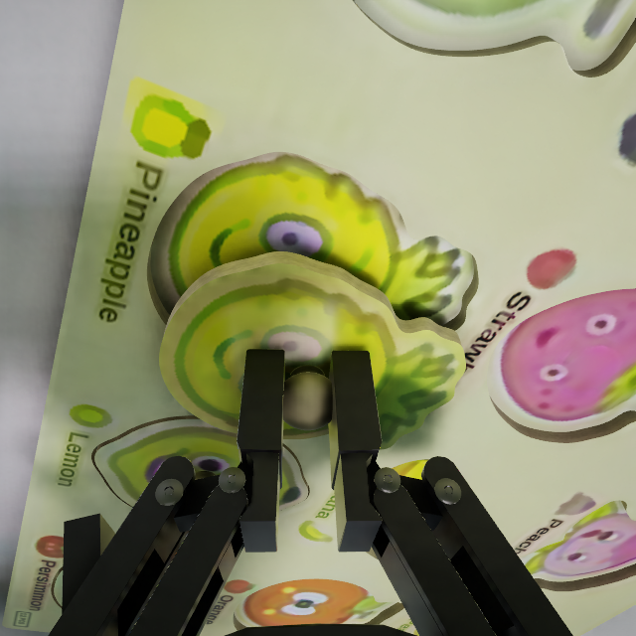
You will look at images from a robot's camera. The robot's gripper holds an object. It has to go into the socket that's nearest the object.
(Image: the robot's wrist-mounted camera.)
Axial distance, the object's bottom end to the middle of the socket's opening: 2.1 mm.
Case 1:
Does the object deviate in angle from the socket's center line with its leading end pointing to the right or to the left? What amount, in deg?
1° right
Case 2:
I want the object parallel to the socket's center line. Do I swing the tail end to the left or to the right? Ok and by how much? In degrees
1° right
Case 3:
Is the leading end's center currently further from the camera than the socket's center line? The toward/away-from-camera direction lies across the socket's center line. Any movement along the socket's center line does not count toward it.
yes
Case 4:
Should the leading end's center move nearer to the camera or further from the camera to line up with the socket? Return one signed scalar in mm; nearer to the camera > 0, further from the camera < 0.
16.8
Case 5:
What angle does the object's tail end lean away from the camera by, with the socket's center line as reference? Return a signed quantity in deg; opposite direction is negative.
1
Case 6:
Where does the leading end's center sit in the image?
(314, 362)
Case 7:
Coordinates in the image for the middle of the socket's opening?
(314, 294)
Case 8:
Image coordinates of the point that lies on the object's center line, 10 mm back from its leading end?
(315, 398)
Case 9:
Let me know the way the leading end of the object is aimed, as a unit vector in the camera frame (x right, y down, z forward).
[-0.03, -0.65, 0.75]
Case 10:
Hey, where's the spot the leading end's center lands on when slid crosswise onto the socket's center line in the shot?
(315, 301)
